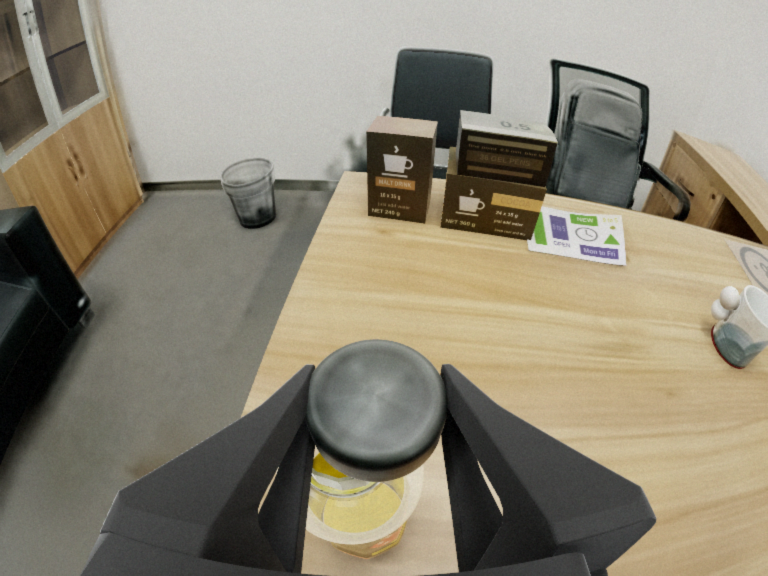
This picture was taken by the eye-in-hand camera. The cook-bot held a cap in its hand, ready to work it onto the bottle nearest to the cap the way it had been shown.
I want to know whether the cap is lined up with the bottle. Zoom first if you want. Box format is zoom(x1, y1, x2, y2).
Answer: zoom(230, 256, 550, 576)
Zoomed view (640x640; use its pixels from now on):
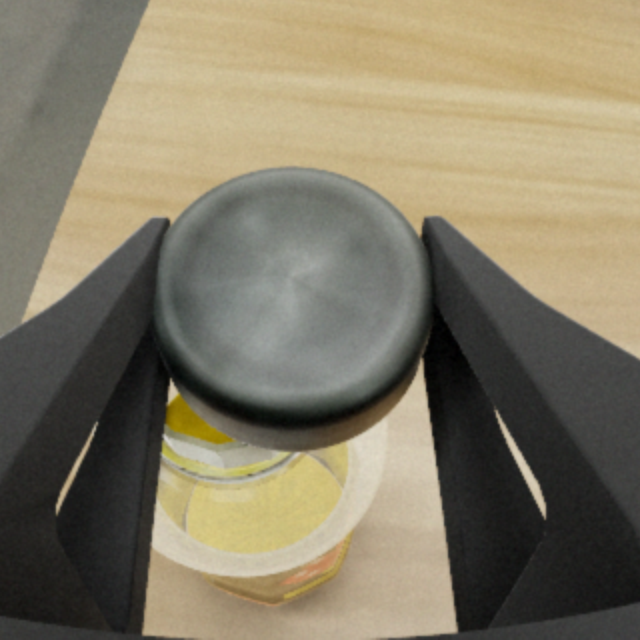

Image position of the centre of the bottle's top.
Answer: (223,358)

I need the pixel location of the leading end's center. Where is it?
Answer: (292,326)

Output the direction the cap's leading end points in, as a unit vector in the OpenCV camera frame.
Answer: [0.00, 0.68, 0.73]

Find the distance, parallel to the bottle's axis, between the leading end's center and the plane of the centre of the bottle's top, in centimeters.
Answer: 1.91 cm

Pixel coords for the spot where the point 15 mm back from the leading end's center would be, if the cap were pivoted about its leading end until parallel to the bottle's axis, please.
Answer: (291,285)

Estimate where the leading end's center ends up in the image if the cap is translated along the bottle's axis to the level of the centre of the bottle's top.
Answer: (293,367)

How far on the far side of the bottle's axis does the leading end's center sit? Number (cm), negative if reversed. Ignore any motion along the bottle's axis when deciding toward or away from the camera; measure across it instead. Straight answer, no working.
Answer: -0.36

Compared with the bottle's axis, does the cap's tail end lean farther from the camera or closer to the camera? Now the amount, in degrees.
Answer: Closer, 0.6°
